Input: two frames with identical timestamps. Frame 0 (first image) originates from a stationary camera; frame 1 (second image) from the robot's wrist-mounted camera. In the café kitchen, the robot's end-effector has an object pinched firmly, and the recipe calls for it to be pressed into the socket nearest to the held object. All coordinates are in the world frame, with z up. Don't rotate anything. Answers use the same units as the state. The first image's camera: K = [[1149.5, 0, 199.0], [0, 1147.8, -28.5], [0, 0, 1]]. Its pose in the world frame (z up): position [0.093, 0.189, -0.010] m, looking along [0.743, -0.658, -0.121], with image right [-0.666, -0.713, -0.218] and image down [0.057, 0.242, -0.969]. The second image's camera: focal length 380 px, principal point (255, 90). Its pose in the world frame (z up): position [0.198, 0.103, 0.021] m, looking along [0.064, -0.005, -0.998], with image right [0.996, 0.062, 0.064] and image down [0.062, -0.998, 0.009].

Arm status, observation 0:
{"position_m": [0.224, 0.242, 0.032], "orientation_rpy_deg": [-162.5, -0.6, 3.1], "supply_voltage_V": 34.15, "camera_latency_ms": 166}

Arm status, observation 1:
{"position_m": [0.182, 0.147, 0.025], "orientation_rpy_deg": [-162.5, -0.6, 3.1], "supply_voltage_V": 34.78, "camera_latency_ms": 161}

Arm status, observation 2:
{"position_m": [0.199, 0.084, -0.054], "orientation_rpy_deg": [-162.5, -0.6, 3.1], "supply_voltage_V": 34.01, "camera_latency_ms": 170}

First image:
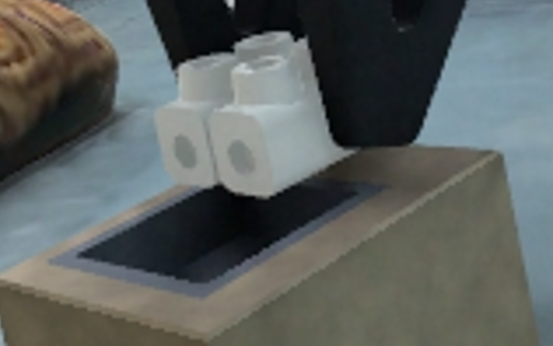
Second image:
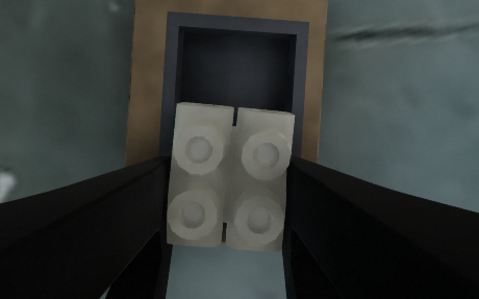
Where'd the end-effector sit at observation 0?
[0.224, 0.242, 0.032]

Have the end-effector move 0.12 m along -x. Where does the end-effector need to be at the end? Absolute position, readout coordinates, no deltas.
[0.079, 0.084, -0.054]
